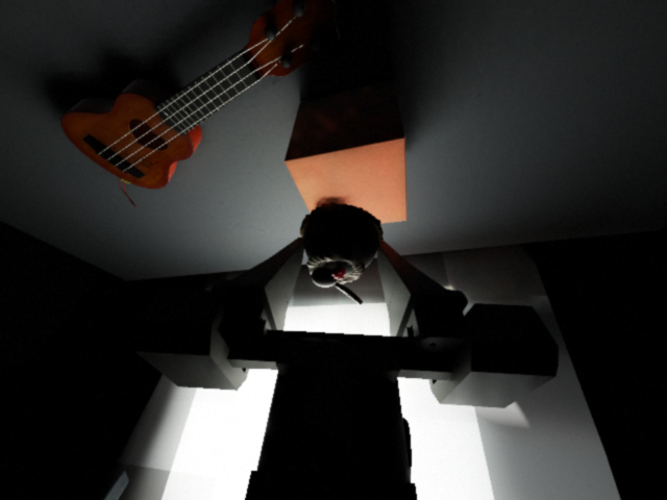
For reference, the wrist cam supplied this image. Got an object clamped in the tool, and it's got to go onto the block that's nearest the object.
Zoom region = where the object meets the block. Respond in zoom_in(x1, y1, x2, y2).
zoom_in(130, 10, 460, 340)
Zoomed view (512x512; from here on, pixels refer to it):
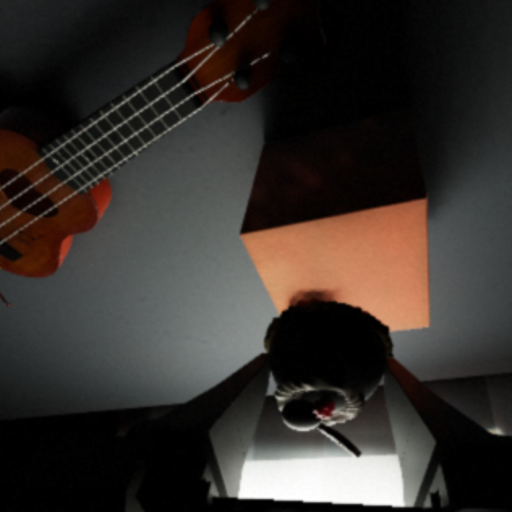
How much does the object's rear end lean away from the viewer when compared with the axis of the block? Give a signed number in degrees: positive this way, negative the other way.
0
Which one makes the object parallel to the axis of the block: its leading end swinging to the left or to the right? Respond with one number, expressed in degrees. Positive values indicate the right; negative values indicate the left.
-1
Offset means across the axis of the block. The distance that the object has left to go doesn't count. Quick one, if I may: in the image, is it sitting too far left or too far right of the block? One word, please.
left
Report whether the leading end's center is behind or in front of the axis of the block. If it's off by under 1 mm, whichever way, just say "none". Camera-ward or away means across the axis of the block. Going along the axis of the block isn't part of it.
in front
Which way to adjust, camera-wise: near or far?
Far.
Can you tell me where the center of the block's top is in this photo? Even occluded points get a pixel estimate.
(345, 286)
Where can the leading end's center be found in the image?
(328, 344)
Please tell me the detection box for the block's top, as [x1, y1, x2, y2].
[237, 196, 430, 343]
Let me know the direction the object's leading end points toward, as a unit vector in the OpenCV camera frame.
[0.08, -0.83, 0.56]
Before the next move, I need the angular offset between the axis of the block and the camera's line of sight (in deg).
44 degrees
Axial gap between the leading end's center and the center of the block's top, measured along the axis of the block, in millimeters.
58.6 mm
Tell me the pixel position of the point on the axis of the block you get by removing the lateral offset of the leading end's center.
(343, 362)
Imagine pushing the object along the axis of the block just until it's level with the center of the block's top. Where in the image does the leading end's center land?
(333, 266)
